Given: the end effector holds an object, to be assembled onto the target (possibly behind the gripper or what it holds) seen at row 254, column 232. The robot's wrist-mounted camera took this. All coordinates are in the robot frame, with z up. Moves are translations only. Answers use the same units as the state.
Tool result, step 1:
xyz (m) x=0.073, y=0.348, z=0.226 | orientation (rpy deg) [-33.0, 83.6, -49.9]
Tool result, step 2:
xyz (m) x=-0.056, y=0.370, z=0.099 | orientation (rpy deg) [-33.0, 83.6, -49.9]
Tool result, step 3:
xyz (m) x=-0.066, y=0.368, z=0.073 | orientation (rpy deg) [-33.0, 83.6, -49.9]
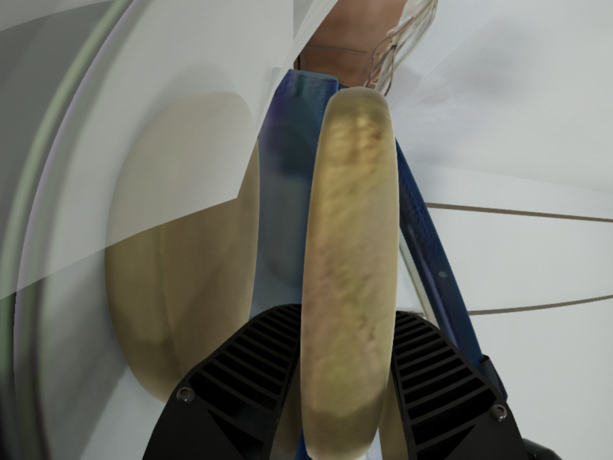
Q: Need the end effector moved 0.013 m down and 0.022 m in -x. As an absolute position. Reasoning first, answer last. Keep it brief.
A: Now at x=-0.066, y=0.368, z=0.073
Move by x=-0.022, y=0.000, z=-0.013
x: -0.066 - 0.022 = -0.088
y: 0.368 + 0.000 = 0.368
z: 0.073 - 0.013 = 0.060
So: x=-0.088, y=0.368, z=0.060
